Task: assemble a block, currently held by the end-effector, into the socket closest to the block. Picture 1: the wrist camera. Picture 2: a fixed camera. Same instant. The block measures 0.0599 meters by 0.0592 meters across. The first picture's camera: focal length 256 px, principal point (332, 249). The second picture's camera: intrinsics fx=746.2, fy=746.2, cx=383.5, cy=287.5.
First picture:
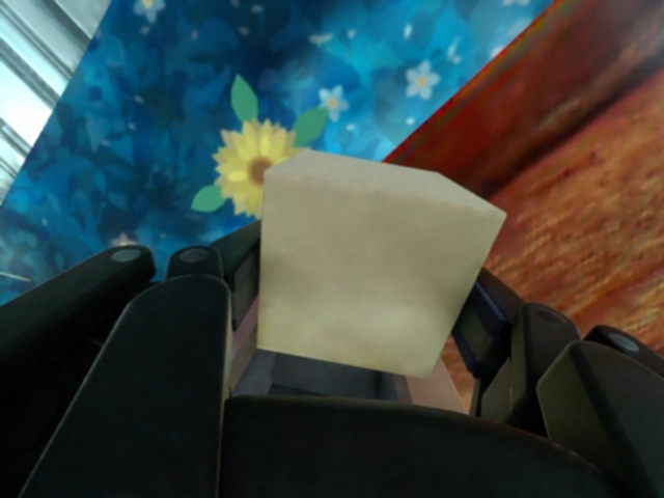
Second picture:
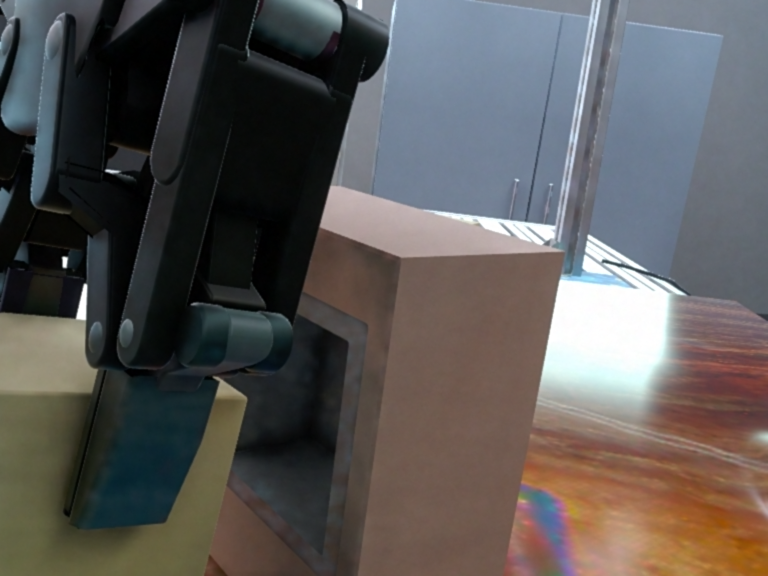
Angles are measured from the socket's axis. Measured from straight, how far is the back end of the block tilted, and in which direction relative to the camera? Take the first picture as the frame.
10.6°, toward the camera

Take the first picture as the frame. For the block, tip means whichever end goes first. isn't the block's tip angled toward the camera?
no

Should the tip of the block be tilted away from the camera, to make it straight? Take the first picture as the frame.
No

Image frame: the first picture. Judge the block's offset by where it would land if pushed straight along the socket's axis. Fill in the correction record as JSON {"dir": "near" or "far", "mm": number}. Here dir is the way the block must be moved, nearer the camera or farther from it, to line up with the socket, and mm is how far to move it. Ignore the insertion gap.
{"dir": "near", "mm": 11}

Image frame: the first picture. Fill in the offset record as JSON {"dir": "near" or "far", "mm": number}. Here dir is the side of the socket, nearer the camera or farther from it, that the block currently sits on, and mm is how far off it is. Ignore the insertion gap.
{"dir": "far", "mm": 11}
